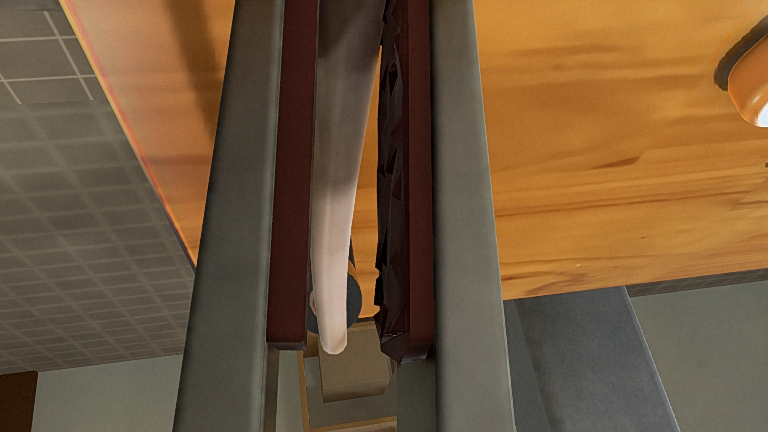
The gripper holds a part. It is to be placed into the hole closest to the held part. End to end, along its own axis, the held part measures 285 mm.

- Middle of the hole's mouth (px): (327, 301)
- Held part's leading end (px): (333, 341)
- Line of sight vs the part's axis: 15°
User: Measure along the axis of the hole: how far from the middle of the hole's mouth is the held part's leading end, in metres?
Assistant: Unclear from nearly end-on: about 0.0180 to 0.0410 m. A look from the side would help.
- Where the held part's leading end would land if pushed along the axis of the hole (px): (334, 324)
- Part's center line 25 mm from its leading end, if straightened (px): (333, 363)
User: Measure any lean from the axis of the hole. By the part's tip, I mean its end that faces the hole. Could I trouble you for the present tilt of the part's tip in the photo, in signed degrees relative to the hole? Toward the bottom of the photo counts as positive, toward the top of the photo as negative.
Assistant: +29°
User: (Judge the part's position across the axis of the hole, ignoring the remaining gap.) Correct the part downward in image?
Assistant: No
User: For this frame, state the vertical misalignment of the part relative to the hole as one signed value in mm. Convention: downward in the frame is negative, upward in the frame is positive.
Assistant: -8.6 mm
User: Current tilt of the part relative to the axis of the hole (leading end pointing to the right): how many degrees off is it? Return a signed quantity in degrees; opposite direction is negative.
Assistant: 1
